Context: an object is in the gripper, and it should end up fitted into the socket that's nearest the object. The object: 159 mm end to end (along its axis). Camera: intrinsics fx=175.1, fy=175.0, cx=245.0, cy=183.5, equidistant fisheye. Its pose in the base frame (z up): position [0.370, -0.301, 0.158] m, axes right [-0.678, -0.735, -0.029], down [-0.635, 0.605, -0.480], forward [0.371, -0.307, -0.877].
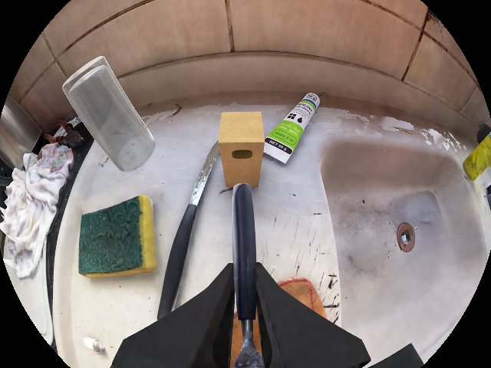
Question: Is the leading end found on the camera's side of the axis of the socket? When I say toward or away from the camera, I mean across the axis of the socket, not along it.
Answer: No
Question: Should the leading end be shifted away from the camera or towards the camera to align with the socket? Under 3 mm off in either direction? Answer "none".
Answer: none
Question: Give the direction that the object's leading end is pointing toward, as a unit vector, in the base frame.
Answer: [0.76, -0.65, -0.02]
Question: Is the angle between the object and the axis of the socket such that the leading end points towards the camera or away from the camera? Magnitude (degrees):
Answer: 1 deg away
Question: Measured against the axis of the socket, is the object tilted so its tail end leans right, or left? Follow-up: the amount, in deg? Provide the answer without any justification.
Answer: 1 deg right
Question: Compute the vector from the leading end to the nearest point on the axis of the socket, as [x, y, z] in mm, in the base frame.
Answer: [-0.2, -0.3, 1.9]
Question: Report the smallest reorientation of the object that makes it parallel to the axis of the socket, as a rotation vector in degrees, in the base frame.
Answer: [-1, -1, -1]
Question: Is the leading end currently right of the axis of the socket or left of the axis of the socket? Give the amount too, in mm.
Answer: 0.3 mm left
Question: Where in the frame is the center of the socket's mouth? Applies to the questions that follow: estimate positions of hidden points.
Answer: [242, 154]
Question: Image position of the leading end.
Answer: [242, 184]
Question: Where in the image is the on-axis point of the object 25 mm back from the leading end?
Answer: [243, 219]
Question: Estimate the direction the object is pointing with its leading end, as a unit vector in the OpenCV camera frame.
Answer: [-0.03, -0.87, 0.49]
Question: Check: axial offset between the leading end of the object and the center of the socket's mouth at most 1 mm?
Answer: No
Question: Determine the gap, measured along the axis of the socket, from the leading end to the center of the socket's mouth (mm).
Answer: 25.0
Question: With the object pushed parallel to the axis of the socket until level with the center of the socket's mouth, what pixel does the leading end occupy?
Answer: [241, 155]
